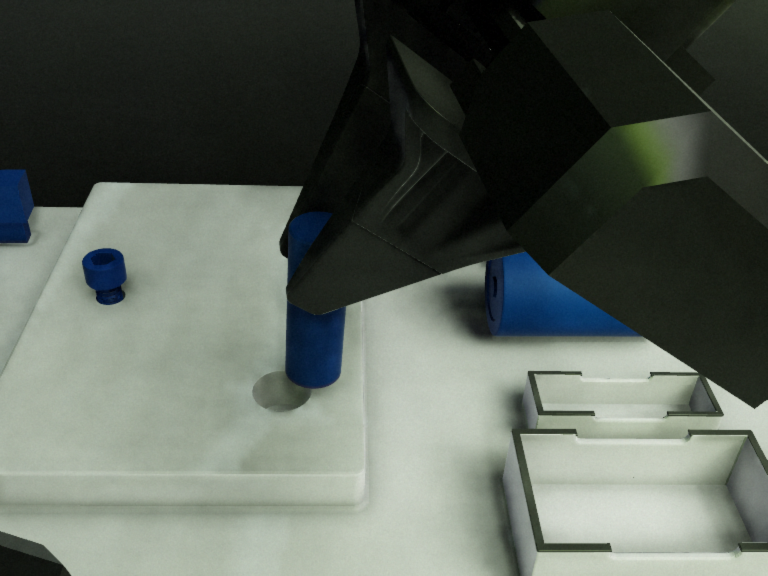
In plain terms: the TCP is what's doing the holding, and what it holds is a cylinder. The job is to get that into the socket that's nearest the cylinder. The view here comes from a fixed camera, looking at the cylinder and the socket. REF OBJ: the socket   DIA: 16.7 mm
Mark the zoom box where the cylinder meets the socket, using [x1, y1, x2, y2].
[220, 280, 420, 480]
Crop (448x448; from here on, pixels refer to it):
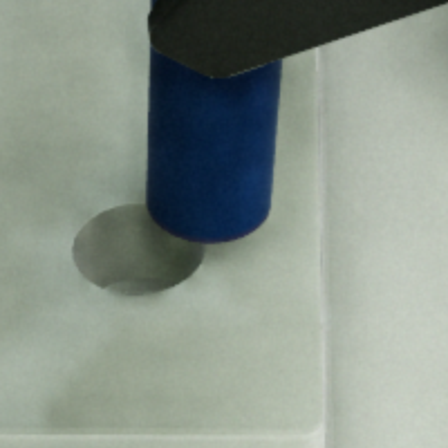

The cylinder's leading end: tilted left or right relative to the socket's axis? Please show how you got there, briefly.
Leading end at (208, 202)
20 mm back along its center line: (214, 82)
If it were straight, that would be at (207, 81)
The difference has a component of 7.5 px right
At about 8.18 px/mm, that's 7.5 / 8.18 = 0.9 mm
Its back end leans asin(0.9 / 20) = 3° that way, so its leading end points left
Answer: Left

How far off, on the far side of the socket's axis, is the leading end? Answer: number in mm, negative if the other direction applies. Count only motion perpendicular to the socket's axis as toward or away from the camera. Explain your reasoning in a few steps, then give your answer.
Leading end at (208, 202), socket at (139, 246)
Gap along the axis ≈ 4.5 mm
Pushed straight in, it lands at (209, 228)
Its miss has a component of 15.7 px farther from the camera
Scale that way ≈ 5.31 px/mm
Offset = 15.7 / 5.31 = 3.0 mm
Answer: 3.0
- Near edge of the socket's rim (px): (139, 293)
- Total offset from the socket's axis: 9.5 mm
